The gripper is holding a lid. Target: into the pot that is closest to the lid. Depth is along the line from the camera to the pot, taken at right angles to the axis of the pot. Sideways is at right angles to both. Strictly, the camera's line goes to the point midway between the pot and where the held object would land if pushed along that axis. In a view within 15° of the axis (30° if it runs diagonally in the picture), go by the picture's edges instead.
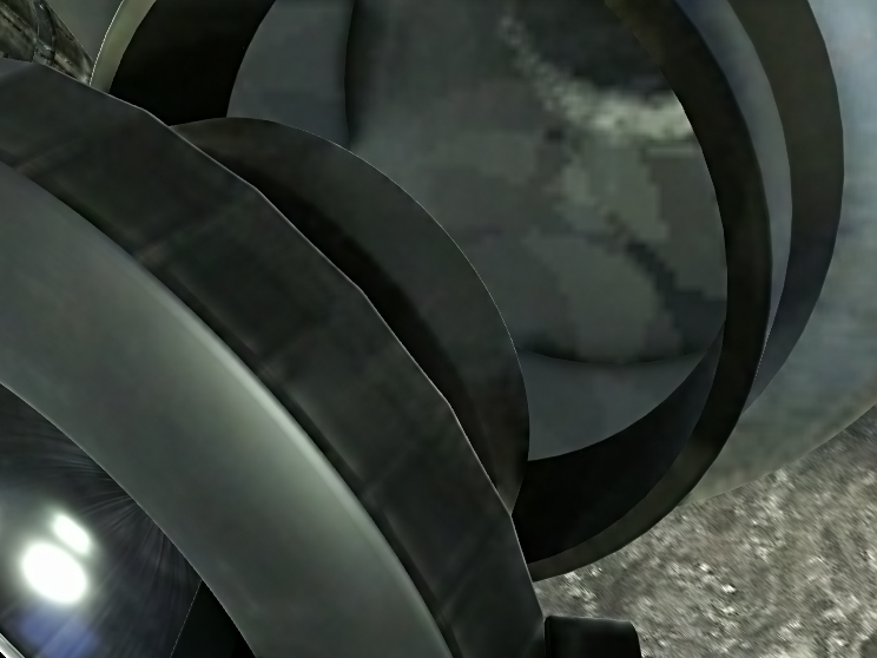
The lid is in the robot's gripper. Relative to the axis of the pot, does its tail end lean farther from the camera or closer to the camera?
Farther
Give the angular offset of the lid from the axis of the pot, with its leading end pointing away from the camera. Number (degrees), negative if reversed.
-9.4
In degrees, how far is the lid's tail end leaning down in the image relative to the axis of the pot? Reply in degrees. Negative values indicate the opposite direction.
+0.9
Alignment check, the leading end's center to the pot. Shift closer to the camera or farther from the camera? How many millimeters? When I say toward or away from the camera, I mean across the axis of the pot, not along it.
Closer, 4 mm
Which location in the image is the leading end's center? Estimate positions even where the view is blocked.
[297, 370]
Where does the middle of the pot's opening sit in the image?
[354, 307]
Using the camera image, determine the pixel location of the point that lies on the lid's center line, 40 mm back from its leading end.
[65, 578]
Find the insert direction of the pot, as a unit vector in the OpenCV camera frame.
[0.48, -0.51, 0.71]
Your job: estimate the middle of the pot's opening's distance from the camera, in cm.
11.0 cm
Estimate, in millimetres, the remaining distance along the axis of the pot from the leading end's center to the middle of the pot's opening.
13 mm
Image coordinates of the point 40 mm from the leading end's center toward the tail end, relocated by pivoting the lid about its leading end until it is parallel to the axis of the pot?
[82, 556]
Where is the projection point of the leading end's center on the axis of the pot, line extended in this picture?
[307, 346]
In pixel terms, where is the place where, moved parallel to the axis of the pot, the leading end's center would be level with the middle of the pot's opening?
[344, 330]
